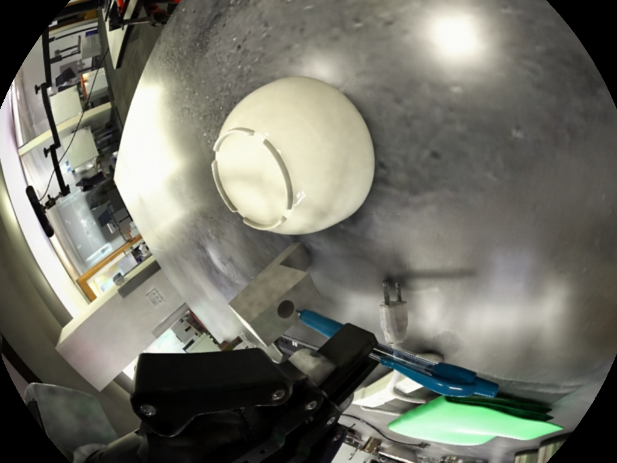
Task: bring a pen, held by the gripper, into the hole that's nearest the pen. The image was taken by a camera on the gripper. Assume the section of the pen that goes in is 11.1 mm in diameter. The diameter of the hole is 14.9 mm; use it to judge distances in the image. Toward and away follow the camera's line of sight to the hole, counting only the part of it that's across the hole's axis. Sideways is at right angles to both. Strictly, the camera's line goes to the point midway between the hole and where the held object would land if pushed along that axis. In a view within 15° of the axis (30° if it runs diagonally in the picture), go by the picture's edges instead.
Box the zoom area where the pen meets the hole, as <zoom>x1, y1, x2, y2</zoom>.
<zoom>270, 260, 370, 360</zoom>
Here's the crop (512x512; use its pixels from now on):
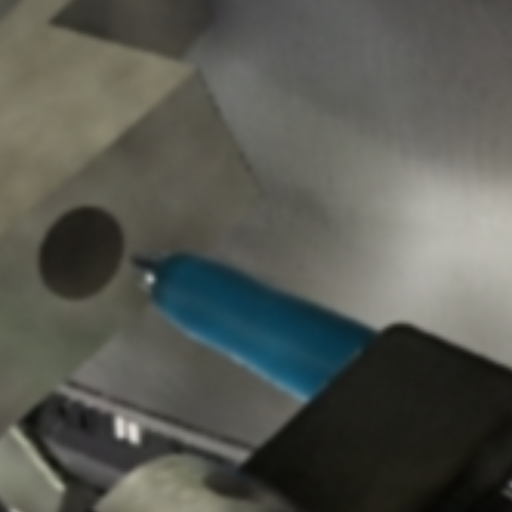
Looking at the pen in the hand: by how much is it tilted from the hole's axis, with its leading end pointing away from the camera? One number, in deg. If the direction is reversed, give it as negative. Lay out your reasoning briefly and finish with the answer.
If it were straight, the pen would be seen about 39° from end-on
It's seen about 35° from end-on
Its rear end leans 39 - 35 = 4° towards the camera, so its leading end points away from the camera
Answer: 4
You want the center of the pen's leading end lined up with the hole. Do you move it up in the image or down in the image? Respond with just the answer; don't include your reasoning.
down
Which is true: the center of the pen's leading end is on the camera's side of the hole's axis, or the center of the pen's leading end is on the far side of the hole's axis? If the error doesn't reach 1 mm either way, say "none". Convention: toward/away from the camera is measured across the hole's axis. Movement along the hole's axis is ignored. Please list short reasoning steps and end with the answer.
Leading end at x=135, y=261, hole at x=82, y=253
Gap along the axis ≈ 5.2 mm
Pushed straight in, it lands at x=116, y=250
Its miss has a component of 28.8 px away from the camera
Scale that way ≈ 5.26 px/mm
Offset = 28.8 / 5.26 = 5.5 mm
Answer: far side
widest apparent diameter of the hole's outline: 98 px
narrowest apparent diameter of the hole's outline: 80 px
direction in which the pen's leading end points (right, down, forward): [-0.55, 0.01, 0.84]
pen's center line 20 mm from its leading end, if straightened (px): x=218, y=303
